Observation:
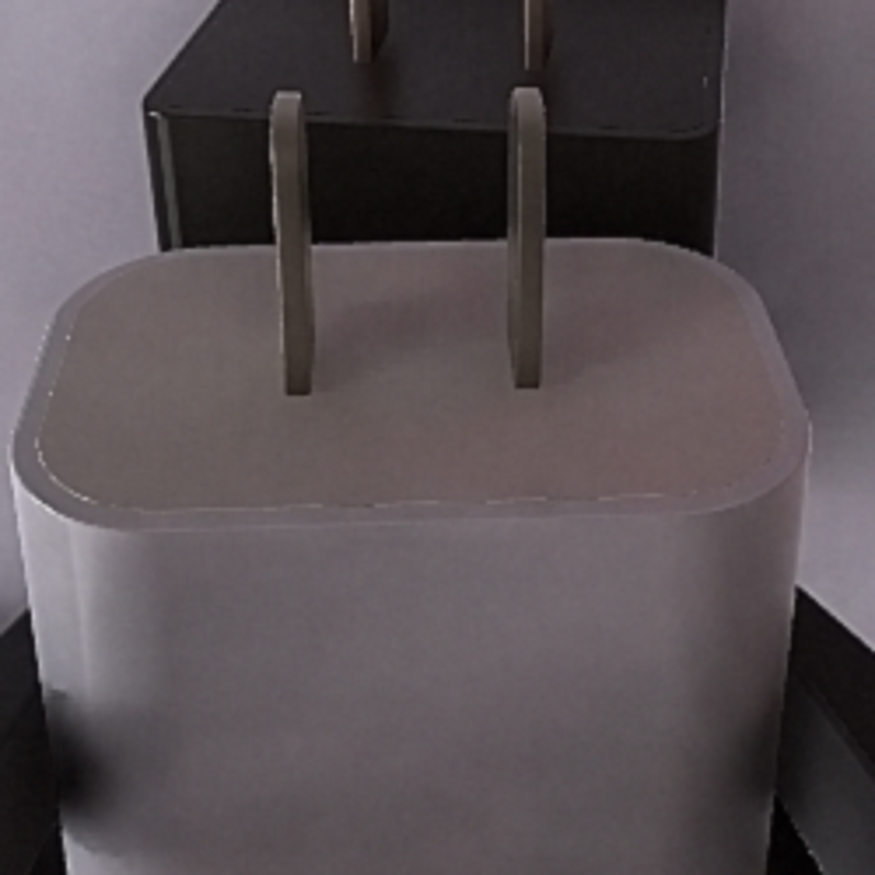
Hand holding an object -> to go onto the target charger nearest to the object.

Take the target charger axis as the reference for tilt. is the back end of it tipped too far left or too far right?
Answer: right
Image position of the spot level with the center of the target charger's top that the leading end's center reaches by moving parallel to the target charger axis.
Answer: (432, 436)
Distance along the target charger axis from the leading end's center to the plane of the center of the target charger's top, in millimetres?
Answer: 7.6 mm
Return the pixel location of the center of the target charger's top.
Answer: (427, 438)
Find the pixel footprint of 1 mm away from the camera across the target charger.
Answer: 10.7
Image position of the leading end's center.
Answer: (412, 502)
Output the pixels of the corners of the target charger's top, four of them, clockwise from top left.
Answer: (140, 109), (711, 145), (679, 726), (203, 670)
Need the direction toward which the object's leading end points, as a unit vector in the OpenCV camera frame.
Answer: [-0.05, -0.42, 0.91]
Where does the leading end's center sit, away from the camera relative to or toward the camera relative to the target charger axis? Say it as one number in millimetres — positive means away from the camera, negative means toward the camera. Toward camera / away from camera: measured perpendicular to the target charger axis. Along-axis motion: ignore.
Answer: -0.3
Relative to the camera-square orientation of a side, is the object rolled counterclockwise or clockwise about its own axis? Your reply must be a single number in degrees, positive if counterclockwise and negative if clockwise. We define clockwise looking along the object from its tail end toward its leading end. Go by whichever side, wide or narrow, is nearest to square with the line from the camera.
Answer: -1
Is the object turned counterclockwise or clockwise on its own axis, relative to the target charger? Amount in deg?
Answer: Clockwise, 1°
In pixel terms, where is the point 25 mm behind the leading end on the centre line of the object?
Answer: (420, 786)
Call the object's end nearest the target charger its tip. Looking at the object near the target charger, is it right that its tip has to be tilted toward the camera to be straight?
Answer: Yes
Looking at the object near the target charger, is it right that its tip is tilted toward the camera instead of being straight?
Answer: No
